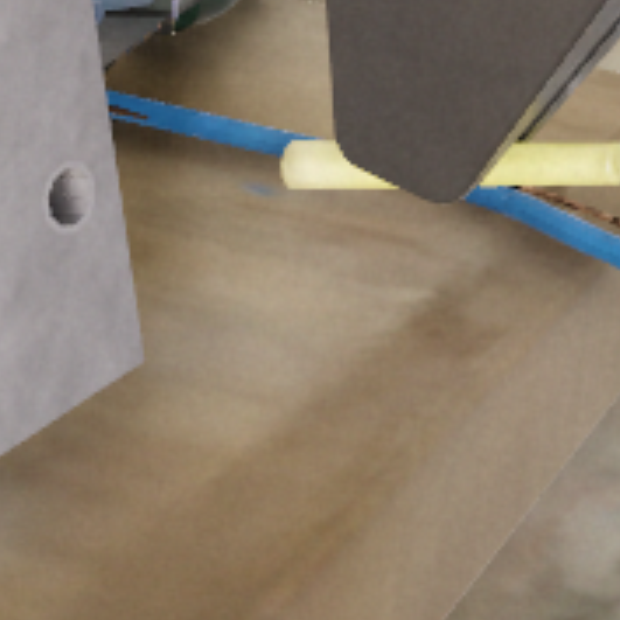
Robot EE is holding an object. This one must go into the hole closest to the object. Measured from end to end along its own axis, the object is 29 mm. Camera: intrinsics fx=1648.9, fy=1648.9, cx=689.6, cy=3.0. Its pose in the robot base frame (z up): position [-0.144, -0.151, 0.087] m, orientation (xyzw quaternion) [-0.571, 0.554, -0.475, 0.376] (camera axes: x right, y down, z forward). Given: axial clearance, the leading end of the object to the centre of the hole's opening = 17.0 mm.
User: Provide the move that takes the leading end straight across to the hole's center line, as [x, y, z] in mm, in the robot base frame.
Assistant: [-6.4, 2.3, -0.8]

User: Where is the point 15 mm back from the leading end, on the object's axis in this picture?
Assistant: (460, 163)

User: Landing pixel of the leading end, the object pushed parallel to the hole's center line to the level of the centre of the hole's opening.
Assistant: (120, 161)

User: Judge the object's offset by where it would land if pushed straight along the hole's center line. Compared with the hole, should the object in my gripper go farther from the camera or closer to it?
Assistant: It should go closer to the camera.

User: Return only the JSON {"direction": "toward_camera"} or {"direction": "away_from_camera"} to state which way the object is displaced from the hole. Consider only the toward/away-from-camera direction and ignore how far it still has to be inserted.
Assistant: {"direction": "away_from_camera"}

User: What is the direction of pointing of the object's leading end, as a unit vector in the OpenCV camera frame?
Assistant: [-0.95, 0.03, 0.31]

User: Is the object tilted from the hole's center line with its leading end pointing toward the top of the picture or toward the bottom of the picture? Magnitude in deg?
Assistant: 1.0° down

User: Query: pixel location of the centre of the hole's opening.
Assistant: (69, 197)

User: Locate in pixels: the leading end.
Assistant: (294, 164)

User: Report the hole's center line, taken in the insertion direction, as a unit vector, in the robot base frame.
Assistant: [0.35, 0.91, -0.22]

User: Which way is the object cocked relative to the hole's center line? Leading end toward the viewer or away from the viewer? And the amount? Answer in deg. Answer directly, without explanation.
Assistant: 0.0°
